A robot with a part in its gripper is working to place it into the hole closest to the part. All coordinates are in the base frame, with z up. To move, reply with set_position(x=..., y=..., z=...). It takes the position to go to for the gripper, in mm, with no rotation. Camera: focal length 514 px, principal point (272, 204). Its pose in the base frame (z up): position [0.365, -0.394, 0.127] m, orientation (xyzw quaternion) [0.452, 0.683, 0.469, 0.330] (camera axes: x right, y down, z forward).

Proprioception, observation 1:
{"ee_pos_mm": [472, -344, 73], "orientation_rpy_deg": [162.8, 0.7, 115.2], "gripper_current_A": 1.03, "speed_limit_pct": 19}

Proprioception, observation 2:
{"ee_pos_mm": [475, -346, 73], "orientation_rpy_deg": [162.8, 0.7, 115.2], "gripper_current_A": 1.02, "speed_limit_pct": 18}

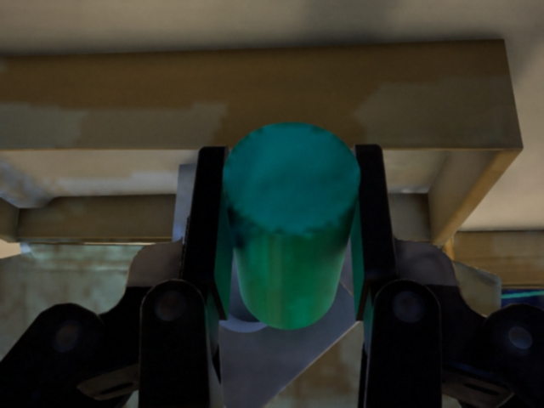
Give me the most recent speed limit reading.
18%

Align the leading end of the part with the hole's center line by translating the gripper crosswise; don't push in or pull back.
set_position(x=483, y=-361, z=76)

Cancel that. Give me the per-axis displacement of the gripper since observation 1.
[3, -2, 0]
